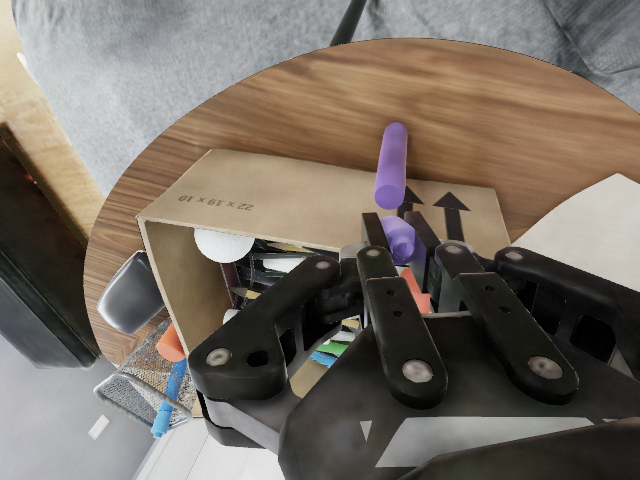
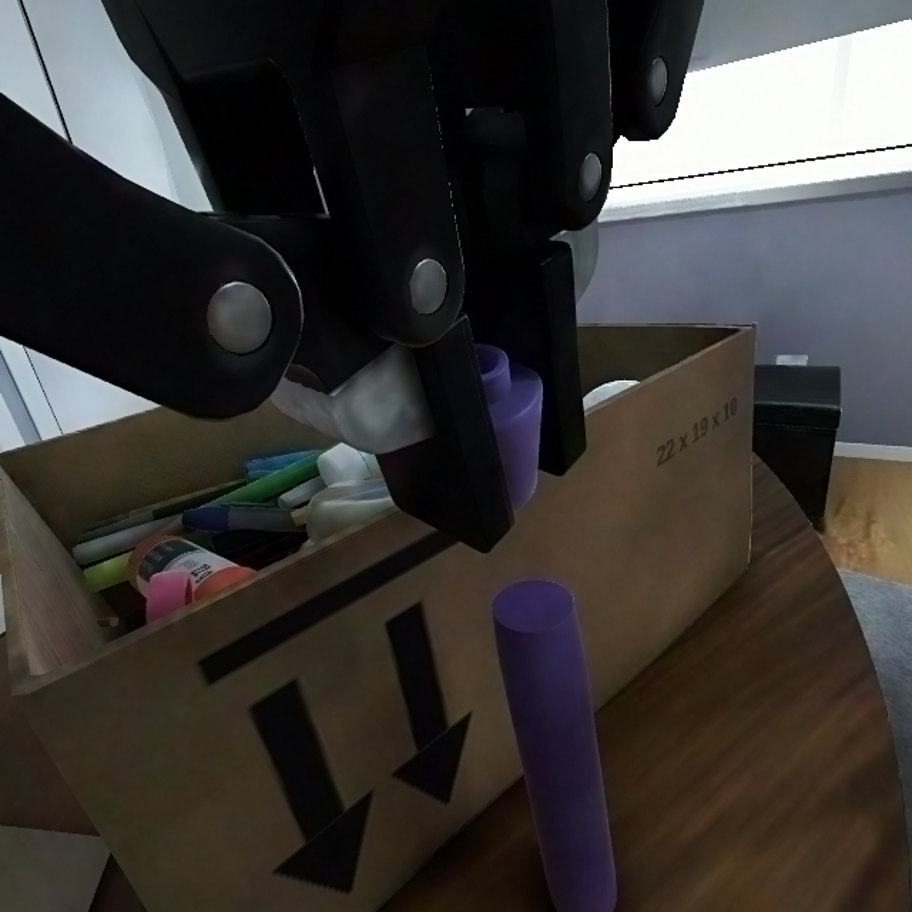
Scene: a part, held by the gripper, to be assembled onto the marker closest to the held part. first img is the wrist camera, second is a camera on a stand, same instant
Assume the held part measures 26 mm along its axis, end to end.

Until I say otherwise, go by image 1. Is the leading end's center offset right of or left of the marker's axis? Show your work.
Leading end at (390, 231), marker at (388, 197)
Gap along the axis ≈ 26.3 mm
Pushed straight on, it lands at (393, 202)
Its miss has a component of 5.6 px right
Scale that way ≈ 1.9 px/mm
Offset = 5.6 / 1.9 = 2.9 mm
So: right
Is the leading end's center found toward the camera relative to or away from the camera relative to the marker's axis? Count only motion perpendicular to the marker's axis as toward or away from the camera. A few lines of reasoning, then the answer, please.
Image 1: leading end at (390, 231), marker at (388, 197)
Image 2: leading end at (490, 482), marker at (532, 603)
Let g be the gap along the axis, d the offset away from image 1's camera, and s the offset to the right in image 1
s ≈ 2.9 mm
In image 1 it looks 15.7 mm out along the axis: 0.51 g + 0.86 d - 0.01 s = 15.7
In image 2 it looks 20.7 mm out along the axis: 0.79 g + 0.45 d - 0.42 s = 20.7
Solving: g = 26.2 mm, d = 2.8 mm
So: away
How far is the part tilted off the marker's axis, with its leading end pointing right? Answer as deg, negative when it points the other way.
-13
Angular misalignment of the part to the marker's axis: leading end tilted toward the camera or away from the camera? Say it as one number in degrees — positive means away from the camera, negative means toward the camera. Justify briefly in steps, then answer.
Leading end at (390, 231)
20 mm back along its center line: (399, 245)
If it were straight, that would be at (386, 257)
The difference has a component of 11.7 px toward the camera
At about 1.8 px/mm, that's 11.7 / 1.8 = 6.5 mm
Its back end leans asin(6.5 / 20) = 19° that way, so its leading end points away from the camera
So: 19
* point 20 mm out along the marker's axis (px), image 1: (385, 218)
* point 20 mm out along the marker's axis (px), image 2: (517, 511)
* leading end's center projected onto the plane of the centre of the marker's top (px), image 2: (512, 606)
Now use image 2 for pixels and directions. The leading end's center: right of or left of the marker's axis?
left
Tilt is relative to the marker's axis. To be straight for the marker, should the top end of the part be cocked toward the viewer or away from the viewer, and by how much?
Away from the viewer, 23°
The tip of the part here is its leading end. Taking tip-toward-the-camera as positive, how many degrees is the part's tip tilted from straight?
-23 degrees
